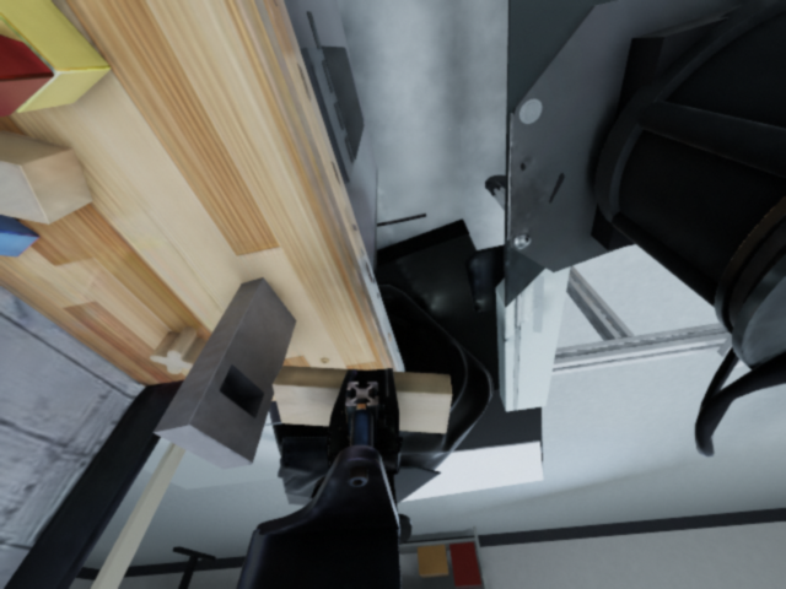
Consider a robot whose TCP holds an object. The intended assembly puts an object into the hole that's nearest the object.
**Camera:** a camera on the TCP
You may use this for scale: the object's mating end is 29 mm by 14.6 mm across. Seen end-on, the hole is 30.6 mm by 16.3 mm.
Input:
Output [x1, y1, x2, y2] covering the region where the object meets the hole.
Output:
[70, 160, 470, 560]
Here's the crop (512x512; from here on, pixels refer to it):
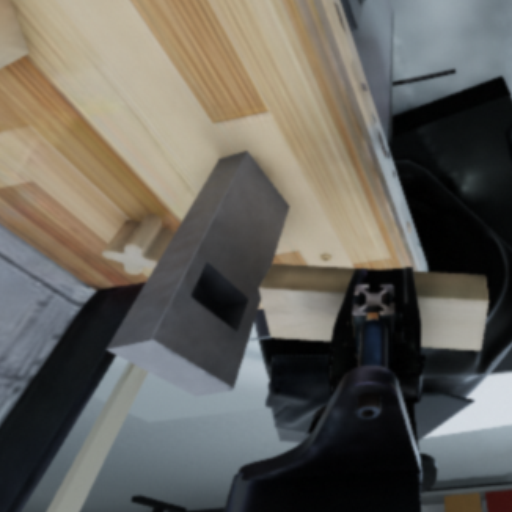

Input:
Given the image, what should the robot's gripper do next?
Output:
Swing the object's back end 16 degrees toward the top of the picture and 10 degrees toward the viewer, pivoting on its leading end. Twist it 13 degrees anticlockwise, as seen from its back end. Move the object 5.5 mm toward the top of the picture and 2.2 mm toward the viewer. Then push it straight in.

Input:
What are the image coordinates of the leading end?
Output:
(270, 300)

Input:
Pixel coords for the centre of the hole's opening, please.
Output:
(222, 297)

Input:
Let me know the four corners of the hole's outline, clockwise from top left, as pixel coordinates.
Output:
(206, 261), (248, 298), (237, 332), (190, 296)

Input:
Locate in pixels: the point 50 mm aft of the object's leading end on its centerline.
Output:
(387, 309)

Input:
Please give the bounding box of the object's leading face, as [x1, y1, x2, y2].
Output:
[256, 262, 282, 338]

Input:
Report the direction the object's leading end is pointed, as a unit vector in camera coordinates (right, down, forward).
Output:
[-1.00, -0.05, 0.07]

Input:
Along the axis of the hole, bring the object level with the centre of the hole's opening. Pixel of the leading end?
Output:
(227, 310)

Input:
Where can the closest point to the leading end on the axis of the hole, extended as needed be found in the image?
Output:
(266, 287)
